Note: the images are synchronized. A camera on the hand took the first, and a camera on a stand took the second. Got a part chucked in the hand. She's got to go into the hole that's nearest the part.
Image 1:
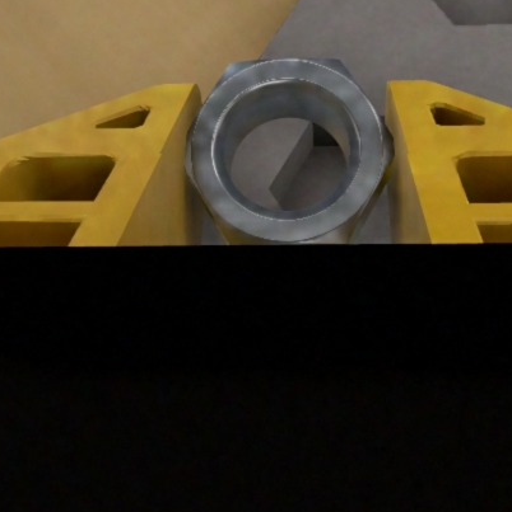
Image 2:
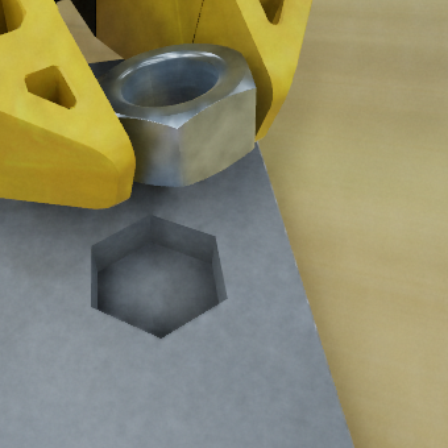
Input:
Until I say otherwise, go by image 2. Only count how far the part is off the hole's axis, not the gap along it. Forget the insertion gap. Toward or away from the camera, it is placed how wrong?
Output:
Too far away from the camera
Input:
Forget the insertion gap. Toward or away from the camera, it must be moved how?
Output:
Toward the camera
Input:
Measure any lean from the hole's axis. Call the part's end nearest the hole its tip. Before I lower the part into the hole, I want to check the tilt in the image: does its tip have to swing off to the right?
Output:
No
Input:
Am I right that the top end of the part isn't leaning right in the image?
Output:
Yes
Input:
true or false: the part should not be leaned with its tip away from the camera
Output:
false
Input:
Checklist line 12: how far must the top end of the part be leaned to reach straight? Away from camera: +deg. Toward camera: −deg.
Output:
-8°
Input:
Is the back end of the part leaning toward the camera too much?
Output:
No
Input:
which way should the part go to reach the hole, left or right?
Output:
left
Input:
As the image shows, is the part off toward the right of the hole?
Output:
Yes
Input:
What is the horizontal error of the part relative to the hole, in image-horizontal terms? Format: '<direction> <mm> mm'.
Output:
right 3.9 mm
